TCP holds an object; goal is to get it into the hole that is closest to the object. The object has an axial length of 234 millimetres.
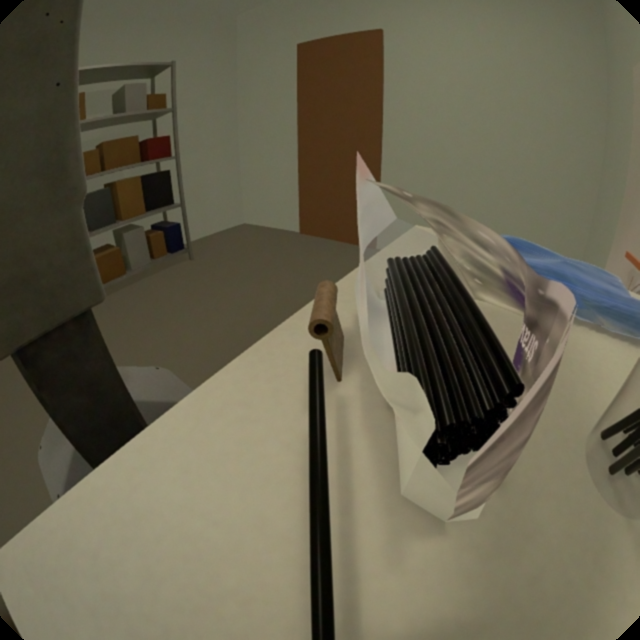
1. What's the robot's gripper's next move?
Swing the object's back end 7.5 deg left and 4.3 deg towards the camera, pivoting on its leading end. Move the object 0.7 mm right and 1.7 mm towards the camera. Then guide it straight in.
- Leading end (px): (315, 353)
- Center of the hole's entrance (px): (320, 329)
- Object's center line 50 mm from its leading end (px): (317, 422)
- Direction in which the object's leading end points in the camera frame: [-0.03, -0.61, 0.79]
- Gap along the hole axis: 24.1 mm
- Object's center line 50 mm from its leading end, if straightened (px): (305, 417)
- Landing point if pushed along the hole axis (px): (319, 331)
